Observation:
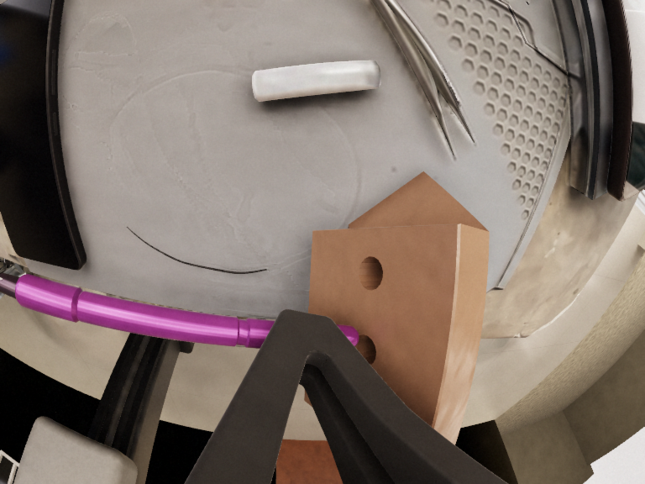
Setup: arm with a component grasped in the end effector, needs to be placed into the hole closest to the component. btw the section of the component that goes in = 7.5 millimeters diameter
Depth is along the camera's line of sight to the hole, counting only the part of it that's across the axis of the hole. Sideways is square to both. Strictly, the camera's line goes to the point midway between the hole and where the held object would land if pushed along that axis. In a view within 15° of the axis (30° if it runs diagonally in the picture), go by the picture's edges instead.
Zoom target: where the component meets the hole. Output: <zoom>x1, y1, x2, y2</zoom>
<zoom>310, 290, 410, 390</zoom>
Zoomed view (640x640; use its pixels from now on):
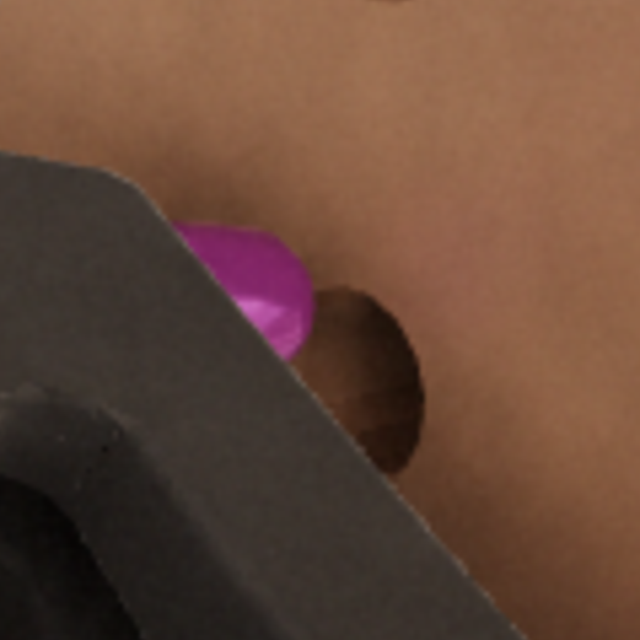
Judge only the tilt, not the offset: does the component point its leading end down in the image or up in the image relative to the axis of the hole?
Down
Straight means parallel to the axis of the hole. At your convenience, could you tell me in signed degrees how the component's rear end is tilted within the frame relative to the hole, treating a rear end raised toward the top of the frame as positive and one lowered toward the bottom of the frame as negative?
+10°
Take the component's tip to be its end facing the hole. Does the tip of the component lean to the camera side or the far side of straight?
It leans to the camera side, by 7°.
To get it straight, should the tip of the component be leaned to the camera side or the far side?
Lean it 7° to the far side.
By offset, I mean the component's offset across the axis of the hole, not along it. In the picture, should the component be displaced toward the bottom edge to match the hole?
Yes
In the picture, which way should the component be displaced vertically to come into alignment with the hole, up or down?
Down
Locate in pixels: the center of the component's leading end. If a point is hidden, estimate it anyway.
(282, 305)
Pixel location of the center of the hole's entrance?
(348, 387)
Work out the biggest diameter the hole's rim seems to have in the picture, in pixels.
202 px
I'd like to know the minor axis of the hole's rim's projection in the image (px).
139 px
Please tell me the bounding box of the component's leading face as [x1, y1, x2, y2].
[242, 230, 326, 381]
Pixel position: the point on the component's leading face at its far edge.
(242, 318)
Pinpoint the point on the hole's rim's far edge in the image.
(281, 401)
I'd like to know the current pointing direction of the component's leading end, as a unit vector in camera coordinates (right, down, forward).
[0.89, 0.17, 0.42]
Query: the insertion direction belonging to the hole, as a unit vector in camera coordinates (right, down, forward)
[0.81, 0.06, 0.58]
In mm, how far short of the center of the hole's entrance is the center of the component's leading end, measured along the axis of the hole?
2.9 mm
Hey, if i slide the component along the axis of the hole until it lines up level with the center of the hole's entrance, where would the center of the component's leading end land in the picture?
(328, 296)
